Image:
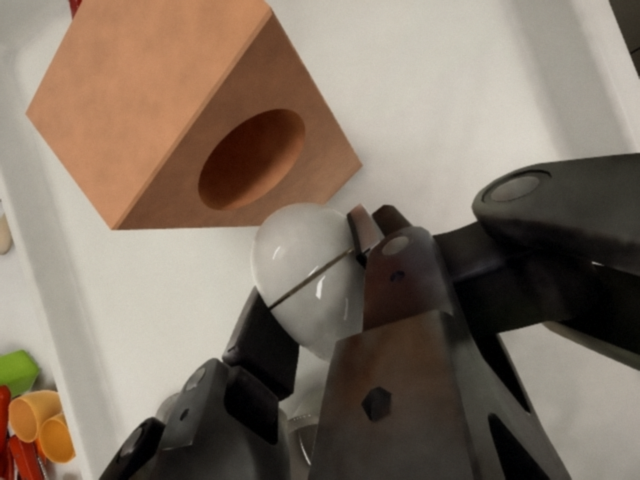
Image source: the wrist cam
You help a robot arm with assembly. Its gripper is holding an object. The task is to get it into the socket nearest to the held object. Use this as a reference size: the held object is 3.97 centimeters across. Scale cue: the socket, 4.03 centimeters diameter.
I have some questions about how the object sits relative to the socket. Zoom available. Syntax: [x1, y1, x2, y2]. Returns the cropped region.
[70, 0, 460, 390]
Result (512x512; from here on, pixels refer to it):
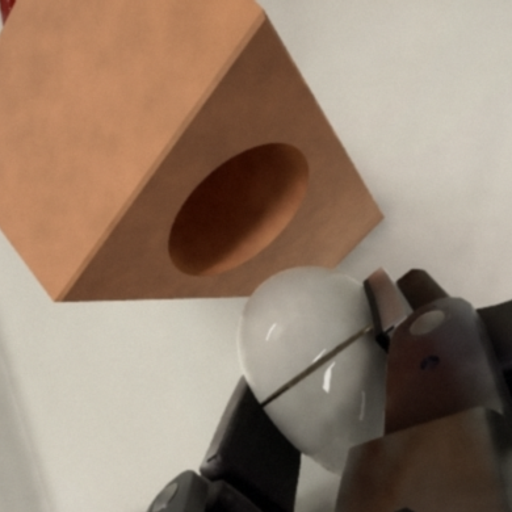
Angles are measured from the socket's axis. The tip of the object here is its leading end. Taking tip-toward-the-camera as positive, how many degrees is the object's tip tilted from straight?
3 degrees
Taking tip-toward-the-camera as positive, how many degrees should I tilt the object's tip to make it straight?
-3 degrees
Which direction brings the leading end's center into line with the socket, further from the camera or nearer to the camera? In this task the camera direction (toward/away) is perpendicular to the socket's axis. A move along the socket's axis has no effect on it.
nearer
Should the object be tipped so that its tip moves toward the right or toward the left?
Its tip should move toward the left.
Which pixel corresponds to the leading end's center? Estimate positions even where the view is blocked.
(269, 280)
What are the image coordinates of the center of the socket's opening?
(245, 218)
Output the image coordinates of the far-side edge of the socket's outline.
(267, 245)
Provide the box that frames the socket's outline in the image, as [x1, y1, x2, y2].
[168, 143, 308, 276]
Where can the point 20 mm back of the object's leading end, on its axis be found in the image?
(313, 341)
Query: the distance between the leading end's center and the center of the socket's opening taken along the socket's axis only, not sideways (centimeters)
1.23 cm
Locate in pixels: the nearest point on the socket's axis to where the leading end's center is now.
(278, 253)
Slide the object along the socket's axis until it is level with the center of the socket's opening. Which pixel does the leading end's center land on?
(241, 248)
